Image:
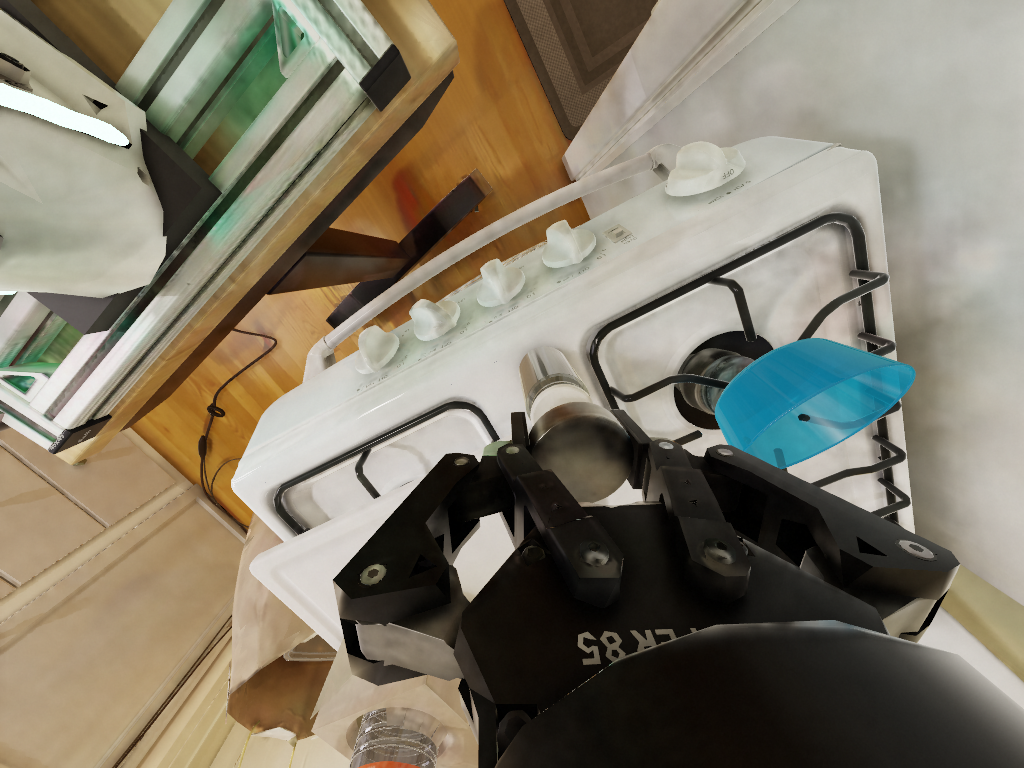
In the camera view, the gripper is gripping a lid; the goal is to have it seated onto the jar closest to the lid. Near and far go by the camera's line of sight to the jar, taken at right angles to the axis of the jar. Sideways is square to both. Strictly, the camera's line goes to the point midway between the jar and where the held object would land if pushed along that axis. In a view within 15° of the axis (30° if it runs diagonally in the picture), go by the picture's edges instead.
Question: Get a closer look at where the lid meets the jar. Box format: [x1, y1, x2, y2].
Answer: [470, 290, 670, 490]
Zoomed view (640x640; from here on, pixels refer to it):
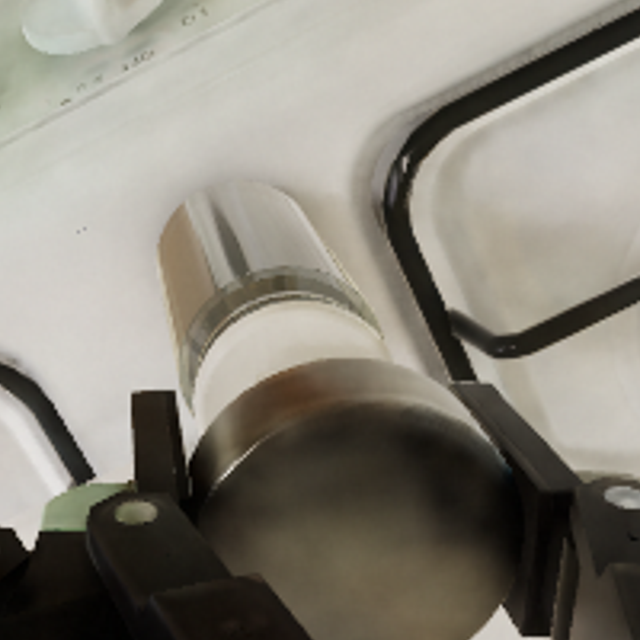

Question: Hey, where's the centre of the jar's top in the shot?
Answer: [300, 408]

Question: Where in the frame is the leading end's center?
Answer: [335, 497]

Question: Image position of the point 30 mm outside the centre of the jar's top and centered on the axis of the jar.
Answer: [334, 490]

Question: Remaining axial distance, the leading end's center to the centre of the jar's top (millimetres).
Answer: 50.2 mm

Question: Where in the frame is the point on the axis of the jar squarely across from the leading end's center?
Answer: [364, 563]

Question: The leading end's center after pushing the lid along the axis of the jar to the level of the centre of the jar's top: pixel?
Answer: [276, 355]

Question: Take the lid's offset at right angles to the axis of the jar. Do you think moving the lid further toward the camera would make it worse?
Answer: Yes

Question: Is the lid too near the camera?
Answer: Yes

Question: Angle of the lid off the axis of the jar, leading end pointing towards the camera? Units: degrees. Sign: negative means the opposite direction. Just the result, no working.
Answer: 0
